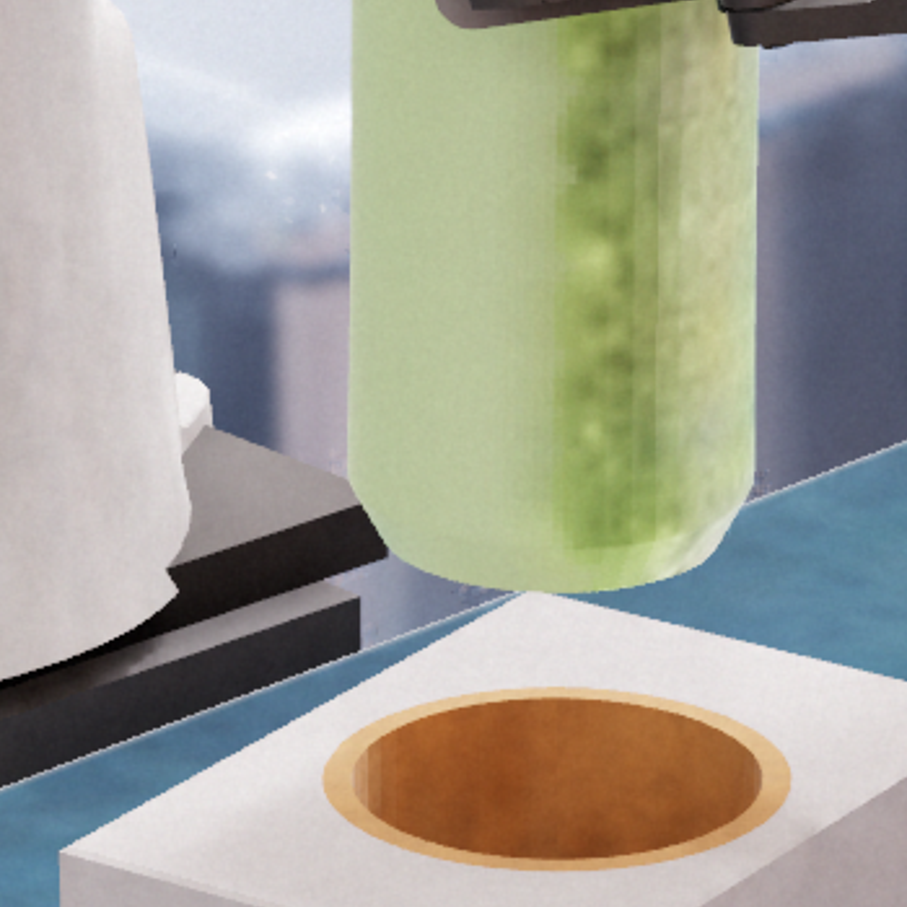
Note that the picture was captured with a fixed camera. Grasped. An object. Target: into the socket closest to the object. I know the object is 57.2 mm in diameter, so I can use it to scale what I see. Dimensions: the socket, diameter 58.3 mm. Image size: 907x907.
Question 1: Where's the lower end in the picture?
[550, 533]
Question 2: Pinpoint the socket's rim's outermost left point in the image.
[351, 776]
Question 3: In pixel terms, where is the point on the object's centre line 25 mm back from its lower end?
[552, 366]
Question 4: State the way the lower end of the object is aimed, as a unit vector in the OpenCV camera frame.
[0.00, 0.92, 0.38]
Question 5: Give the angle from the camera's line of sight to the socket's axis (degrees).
67
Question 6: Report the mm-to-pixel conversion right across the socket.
7.0
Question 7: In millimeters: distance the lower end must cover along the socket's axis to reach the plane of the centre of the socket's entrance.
33.7 mm
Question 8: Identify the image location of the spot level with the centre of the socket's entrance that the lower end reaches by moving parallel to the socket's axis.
[550, 753]
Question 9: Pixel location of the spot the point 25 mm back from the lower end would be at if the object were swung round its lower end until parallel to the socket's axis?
[550, 367]
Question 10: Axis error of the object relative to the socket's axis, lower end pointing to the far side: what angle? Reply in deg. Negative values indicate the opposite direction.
0
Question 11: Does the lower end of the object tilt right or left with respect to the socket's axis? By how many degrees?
1 degree left
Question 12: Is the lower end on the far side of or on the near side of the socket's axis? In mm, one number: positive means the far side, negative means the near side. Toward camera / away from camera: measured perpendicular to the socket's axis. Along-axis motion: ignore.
+8.5
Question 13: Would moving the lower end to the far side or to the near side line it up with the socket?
near side
